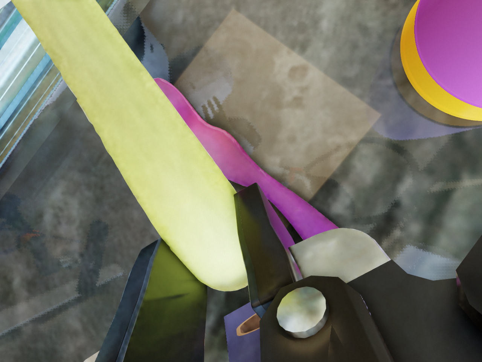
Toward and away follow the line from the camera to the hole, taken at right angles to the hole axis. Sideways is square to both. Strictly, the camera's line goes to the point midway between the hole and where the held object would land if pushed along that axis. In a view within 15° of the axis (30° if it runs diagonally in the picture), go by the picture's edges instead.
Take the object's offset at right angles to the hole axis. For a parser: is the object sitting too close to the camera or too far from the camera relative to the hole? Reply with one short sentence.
It is too close to the camera.
